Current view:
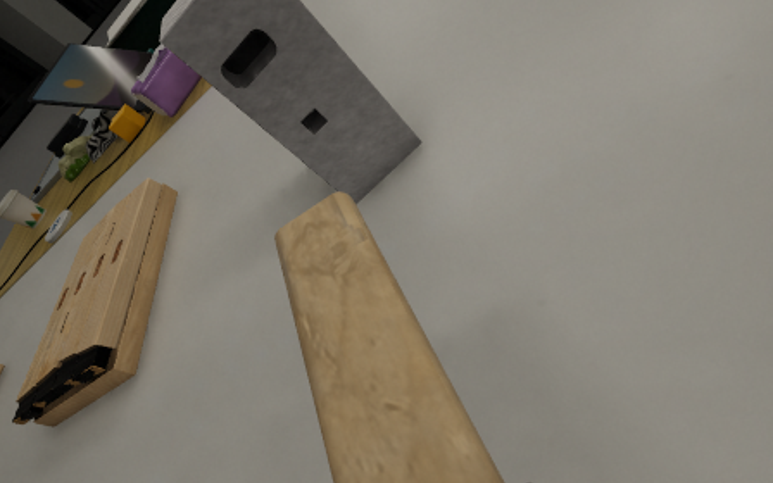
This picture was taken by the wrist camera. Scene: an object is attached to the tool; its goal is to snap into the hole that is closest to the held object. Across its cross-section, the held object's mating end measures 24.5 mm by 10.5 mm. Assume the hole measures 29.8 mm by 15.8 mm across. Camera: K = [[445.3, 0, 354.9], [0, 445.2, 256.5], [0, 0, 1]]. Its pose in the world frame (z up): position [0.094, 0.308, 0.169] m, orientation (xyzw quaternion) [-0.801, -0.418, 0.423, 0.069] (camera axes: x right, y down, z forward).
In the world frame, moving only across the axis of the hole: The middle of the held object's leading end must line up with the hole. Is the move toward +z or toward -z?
+z

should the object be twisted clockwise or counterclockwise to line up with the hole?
counterclockwise

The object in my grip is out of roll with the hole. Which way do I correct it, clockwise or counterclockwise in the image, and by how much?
Counterclockwise, by 11.9°.

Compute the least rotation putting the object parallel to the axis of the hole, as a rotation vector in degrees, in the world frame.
[0, 1, 0]

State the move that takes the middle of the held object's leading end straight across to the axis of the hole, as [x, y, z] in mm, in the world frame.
[0.0, 2.9, 6.0]

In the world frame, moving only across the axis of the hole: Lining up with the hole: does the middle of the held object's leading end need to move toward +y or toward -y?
+y

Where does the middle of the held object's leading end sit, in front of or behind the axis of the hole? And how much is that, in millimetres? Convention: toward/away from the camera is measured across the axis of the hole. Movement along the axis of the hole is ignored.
Behind, 6.7 mm

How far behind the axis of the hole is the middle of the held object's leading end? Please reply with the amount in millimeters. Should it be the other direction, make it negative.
6.7

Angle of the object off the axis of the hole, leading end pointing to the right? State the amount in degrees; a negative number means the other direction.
0.9

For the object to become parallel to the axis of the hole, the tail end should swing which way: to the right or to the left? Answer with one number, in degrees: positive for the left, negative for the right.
-0.9

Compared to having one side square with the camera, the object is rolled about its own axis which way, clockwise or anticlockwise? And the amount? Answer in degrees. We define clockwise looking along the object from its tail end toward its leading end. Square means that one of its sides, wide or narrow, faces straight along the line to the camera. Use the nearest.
Anticlockwise, 15.7°

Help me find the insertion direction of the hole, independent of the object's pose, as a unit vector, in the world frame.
[-1.00, 0.00, 0.00]
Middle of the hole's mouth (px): (249, 60)
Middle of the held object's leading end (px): (315, 222)
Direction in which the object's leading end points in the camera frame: [-0.27, -0.60, 0.75]
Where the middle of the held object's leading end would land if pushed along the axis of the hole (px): (254, 73)
